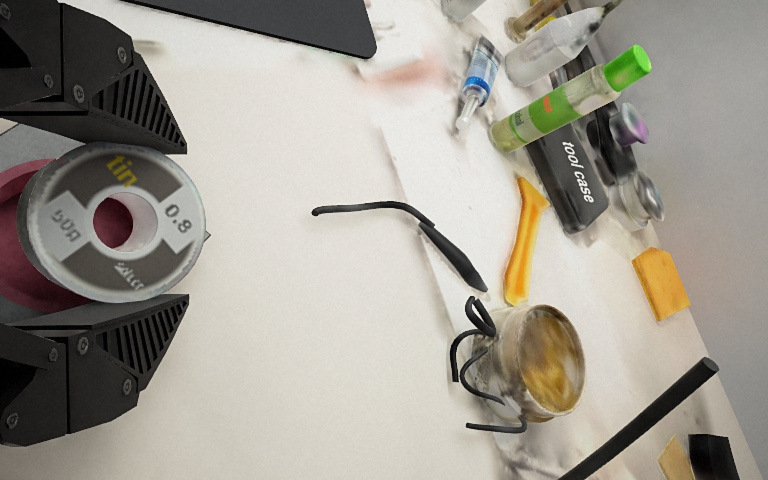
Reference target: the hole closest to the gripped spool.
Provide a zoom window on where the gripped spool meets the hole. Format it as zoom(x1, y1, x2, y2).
zoom(0, 80, 290, 370)
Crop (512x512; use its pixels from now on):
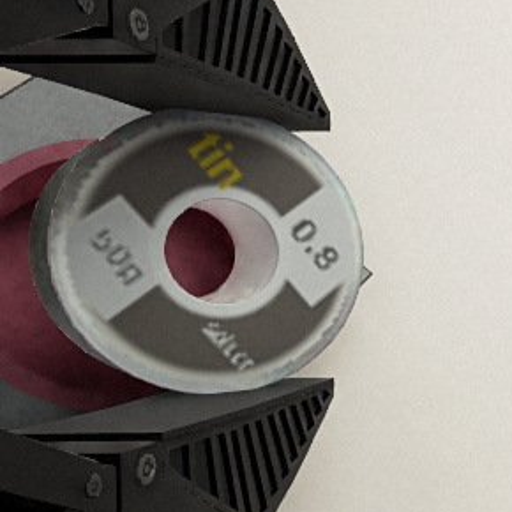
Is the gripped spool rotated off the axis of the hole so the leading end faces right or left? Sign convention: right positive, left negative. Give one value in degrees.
-11
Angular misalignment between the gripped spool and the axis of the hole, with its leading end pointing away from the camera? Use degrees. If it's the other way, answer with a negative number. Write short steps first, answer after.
Leading end at (184, 252)
30 mm back along its center line: (223, 254)
If it were straight, that would be at (206, 203)
The difference has a component of 39.8 px closer to the camera
At about 4.69 px/mm, that's 39.8 / 4.69 = 8.5 mm
Its upper end leans asin(8.5 / 30) = 16° that way, so its leading end points farther from the camera
So: 16
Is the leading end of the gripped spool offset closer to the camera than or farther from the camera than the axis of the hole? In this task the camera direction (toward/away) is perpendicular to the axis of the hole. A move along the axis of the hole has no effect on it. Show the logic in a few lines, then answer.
Leading end at (184, 252), hole at (124, 270)
Gap along the axis ≈ 16.0 mm
Pushed straight in, it lands at (174, 274)
Its miss has a component of 9.8 px farther from the camera
Scale that way ≈ 4.1 px/mm
Offset = 9.8 / 4.1 = 2.4 mm
So: farther
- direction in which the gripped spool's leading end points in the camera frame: [-0.67, -0.04, 0.74]
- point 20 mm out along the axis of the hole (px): (132, 241)
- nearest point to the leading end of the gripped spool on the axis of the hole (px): (130, 247)
